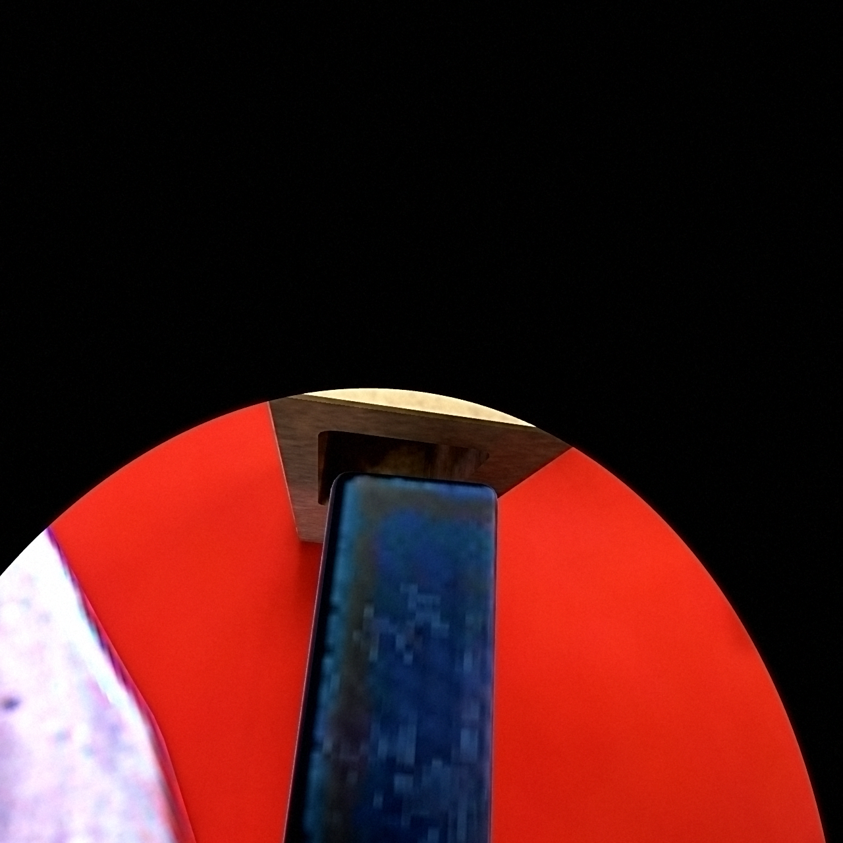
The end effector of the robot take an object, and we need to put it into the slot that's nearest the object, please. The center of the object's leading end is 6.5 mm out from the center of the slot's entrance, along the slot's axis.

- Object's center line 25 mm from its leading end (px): [398, 608]
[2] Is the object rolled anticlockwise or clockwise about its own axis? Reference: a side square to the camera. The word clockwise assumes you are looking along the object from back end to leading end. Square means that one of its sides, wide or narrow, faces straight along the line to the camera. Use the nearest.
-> Clockwise
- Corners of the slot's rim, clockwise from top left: [318, 428], [495, 451], [426, 517], [317, 505]
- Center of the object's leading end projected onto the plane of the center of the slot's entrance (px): [408, 483]
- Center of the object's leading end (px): [406, 507]
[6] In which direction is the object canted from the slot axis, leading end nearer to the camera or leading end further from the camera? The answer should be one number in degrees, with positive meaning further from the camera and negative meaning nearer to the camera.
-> -1
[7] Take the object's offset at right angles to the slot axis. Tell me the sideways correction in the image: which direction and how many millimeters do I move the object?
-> Left, 6 mm
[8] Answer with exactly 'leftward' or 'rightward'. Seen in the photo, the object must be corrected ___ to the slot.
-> leftward
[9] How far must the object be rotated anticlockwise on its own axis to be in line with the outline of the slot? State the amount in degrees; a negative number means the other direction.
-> -5
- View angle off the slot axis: 75°
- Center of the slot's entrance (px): [386, 484]
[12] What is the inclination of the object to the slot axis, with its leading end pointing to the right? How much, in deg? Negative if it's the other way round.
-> 0
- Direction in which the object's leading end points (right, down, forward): [0.07, -0.93, 0.35]
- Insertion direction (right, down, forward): [0.07, -0.93, 0.37]
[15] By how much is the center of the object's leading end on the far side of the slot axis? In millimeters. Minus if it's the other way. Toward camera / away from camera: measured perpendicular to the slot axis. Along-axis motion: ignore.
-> -3
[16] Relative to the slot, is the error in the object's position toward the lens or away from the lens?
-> Toward the lens
